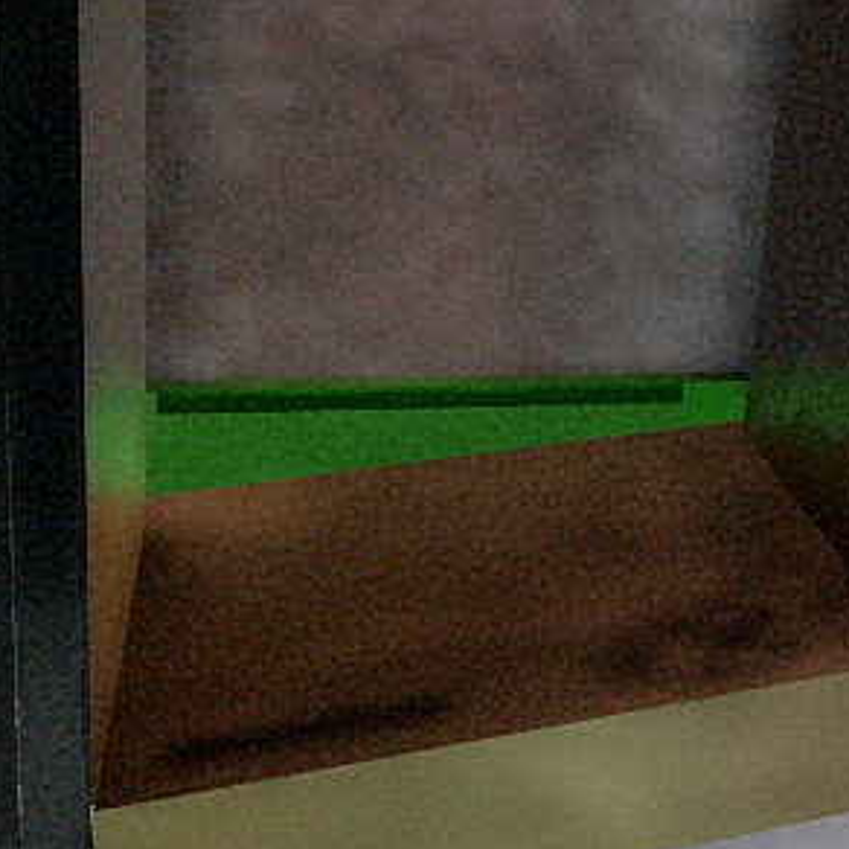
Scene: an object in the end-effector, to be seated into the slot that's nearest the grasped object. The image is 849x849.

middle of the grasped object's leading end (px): (464, 511)
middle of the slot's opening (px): (469, 448)
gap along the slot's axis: 3.8 mm
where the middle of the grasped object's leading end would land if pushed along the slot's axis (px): (455, 480)
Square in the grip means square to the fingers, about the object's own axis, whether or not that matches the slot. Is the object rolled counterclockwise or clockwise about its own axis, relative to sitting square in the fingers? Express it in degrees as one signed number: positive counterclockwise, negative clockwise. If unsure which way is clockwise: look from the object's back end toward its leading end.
6.7
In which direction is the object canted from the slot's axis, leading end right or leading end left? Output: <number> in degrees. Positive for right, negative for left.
1.1
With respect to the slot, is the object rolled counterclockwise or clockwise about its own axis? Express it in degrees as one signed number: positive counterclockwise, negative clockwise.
6.5
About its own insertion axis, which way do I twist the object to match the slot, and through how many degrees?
Clockwise, through 6.5 degrees.
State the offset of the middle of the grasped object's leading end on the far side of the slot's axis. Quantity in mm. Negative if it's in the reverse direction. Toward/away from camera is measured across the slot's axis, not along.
1.4
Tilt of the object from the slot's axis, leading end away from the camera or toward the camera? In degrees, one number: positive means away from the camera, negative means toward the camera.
0.7
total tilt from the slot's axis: 1.3°
